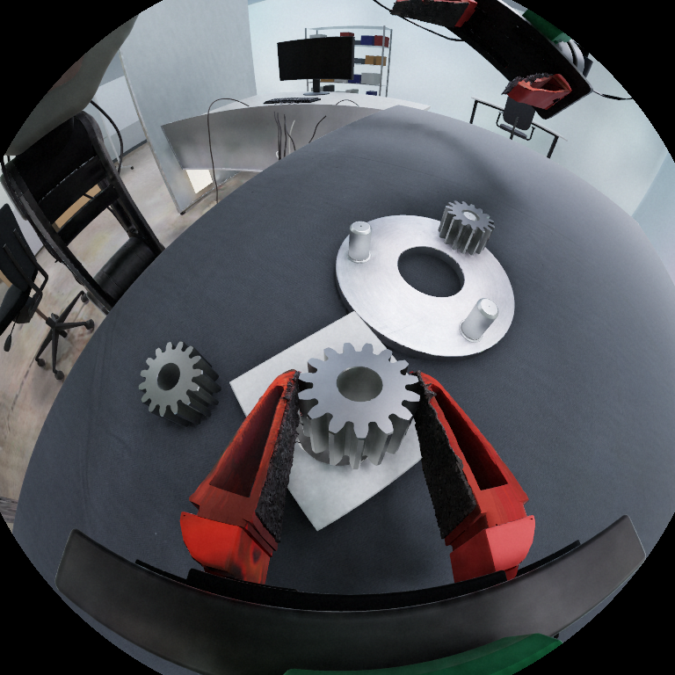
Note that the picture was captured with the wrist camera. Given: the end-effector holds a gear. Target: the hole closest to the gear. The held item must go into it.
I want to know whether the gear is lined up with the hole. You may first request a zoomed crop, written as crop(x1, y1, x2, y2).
crop(240, 330, 450, 540)
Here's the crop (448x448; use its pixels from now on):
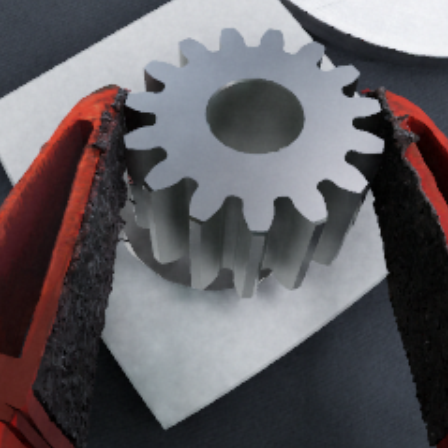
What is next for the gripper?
Tilt the gear's top 20° down in the image, pivoting on its lower end. Move the gear 5.6 mm left and 4.7 mm up in the image. Then push it straight in.
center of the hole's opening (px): (214, 182)
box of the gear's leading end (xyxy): [135, 114, 352, 298]
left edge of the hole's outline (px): (106, 180)
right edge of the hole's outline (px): (322, 180)
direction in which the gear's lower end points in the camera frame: [-0.01, 0.76, 0.65]
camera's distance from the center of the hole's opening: 11.7 cm
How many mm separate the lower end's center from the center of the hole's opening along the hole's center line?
Unclear when looking along the axis: roughly 3 to 15 mm. A look from the side would help.
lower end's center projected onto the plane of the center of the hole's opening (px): (242, 204)
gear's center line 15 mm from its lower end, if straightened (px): (251, 180)
